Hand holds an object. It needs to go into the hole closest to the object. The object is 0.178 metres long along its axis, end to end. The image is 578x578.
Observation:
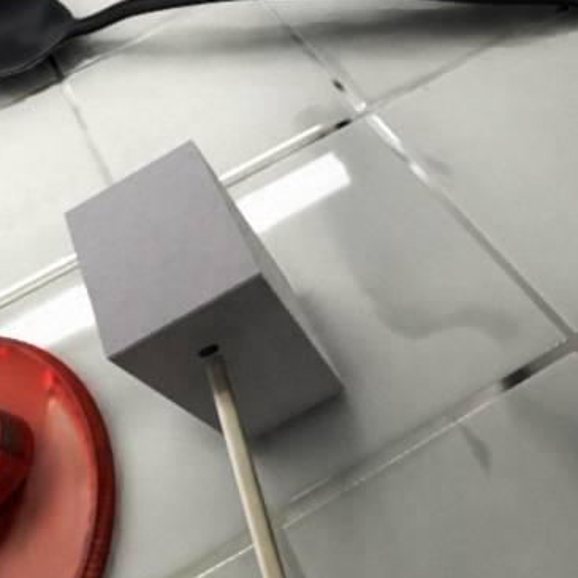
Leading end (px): (213, 359)
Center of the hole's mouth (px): (208, 351)
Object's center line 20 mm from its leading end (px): (238, 448)
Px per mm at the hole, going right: 4.3
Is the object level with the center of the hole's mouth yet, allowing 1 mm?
No
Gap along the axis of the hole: 0.35 cm
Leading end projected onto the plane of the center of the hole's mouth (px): (208, 345)
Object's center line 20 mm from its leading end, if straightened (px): (249, 444)
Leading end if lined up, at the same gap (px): (214, 364)
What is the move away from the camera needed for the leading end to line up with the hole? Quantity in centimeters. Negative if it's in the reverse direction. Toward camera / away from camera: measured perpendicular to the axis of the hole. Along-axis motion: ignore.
0.27
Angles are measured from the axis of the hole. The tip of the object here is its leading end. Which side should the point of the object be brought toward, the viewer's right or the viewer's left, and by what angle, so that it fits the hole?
The viewer's left, 7°
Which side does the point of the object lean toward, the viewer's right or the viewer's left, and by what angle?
The viewer's right, 7°
